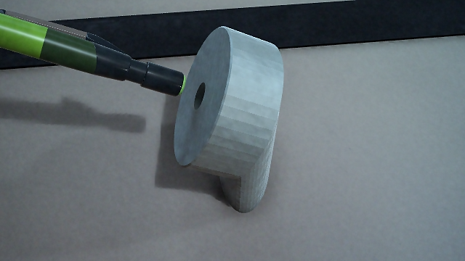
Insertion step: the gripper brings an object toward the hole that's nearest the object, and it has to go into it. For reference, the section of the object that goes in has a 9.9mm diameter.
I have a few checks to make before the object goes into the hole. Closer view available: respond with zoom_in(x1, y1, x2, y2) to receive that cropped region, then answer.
zoom_in(100, 10, 260, 170)
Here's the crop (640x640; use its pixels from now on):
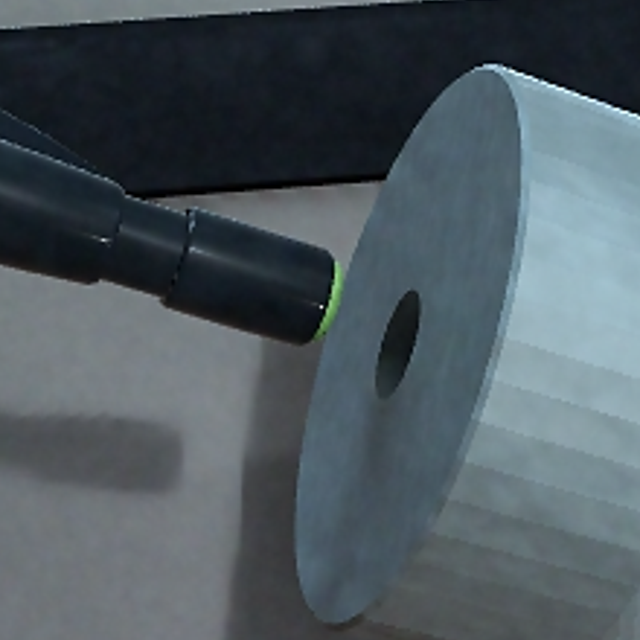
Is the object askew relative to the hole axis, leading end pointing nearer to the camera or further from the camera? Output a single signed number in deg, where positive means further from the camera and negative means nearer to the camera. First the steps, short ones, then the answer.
If it were straight, the object would be seen about 76° from end-on
It's seen about 76° from end-on
Its back end leans 76 - 76 = 0°
Answer: 0
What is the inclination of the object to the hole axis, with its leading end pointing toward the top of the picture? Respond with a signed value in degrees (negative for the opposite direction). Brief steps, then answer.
Leading end at [333, 304]
30 mm back along its center line: [25, 210]
If it were straight, that would be at [24, 210]
The difference has a component of 0.0 px toward the bottom of the picture
At about 11.03 px/mm, that's 0.0 / 11.03 = 0.0 mm
Its back end leans asin(0.0 / 30) = 0° that way
Answer: 0
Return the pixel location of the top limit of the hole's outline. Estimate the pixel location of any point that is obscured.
[414, 289]
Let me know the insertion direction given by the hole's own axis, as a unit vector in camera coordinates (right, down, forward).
[0.90, 0.25, 0.36]
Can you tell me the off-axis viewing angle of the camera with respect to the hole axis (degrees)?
74
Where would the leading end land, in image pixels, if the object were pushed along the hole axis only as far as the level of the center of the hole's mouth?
[399, 324]
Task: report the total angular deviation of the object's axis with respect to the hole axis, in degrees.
0
